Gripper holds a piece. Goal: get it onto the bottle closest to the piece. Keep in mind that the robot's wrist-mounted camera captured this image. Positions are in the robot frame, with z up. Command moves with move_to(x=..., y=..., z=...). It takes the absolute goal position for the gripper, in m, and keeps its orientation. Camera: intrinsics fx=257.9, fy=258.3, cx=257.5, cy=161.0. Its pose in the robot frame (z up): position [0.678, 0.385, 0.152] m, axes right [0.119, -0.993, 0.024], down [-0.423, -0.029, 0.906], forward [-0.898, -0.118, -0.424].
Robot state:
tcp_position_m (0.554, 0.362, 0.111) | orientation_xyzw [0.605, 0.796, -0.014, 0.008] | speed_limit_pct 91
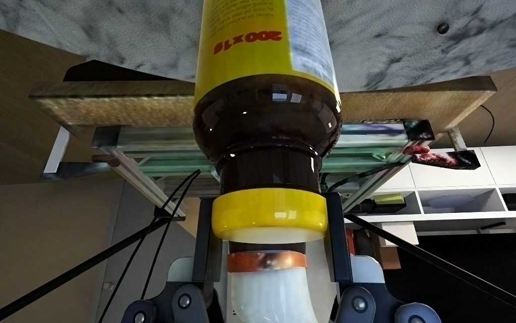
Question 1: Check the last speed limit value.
91%
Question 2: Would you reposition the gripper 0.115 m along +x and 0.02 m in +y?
move_to(x=0.669, y=0.382, z=0.111)
